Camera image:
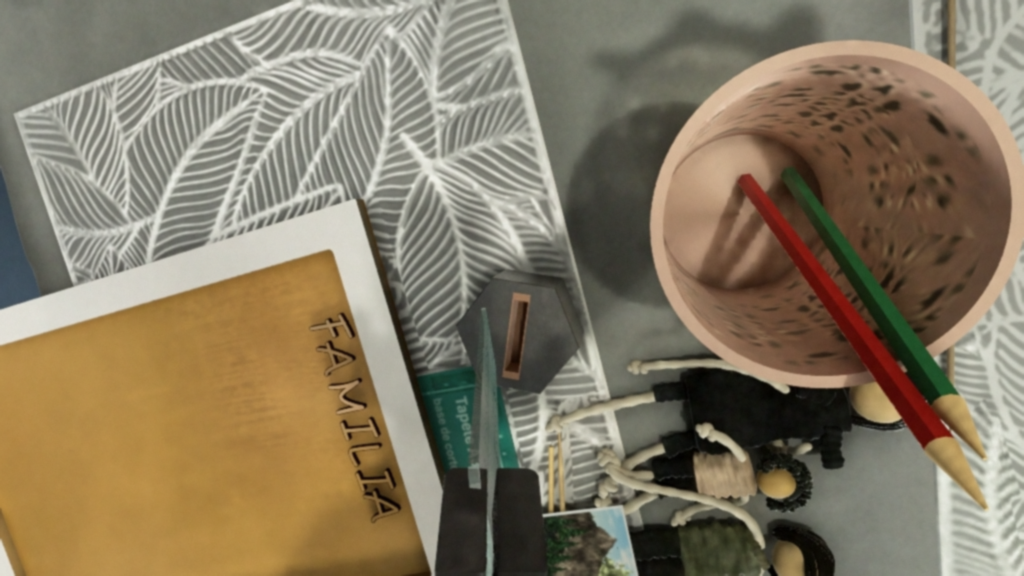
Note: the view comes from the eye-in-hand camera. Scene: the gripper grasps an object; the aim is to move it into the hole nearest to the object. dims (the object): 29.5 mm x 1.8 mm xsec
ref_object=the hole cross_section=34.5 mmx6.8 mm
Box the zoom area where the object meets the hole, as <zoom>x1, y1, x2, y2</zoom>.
<zoom>300, 230, 570, 500</zoom>
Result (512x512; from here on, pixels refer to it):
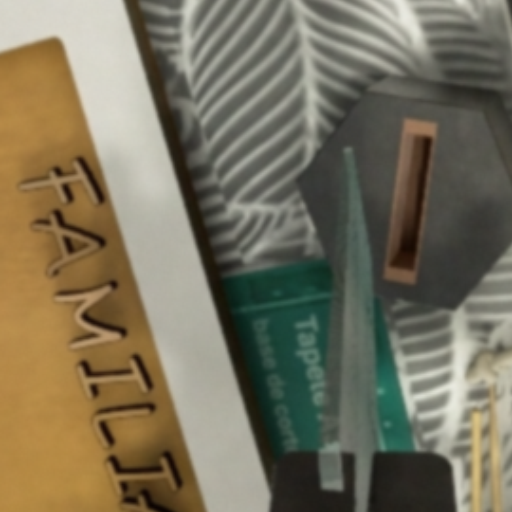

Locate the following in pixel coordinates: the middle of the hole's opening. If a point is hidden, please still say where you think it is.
(409, 202)

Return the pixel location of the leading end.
(357, 205)

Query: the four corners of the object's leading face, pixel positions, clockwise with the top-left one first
(344, 149), (351, 148), (371, 261), (364, 262)

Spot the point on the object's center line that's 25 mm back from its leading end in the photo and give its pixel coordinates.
(357, 230)

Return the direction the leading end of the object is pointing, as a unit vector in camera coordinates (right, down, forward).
[-0.04, -0.13, 0.99]

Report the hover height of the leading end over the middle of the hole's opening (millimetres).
4.7 mm

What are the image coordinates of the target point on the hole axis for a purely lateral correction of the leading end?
(406, 207)

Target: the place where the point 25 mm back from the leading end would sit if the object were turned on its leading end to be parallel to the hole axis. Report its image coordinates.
(331, 232)

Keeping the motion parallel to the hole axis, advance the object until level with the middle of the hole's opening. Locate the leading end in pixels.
(362, 201)

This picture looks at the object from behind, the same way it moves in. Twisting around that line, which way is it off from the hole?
Counterclockwise.

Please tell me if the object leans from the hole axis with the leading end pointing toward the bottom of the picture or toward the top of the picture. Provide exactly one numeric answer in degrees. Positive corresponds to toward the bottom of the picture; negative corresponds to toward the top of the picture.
1

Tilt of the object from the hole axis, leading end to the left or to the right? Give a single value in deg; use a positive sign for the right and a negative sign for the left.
-13

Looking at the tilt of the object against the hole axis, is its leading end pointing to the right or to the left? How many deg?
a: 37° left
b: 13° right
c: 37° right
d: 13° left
d
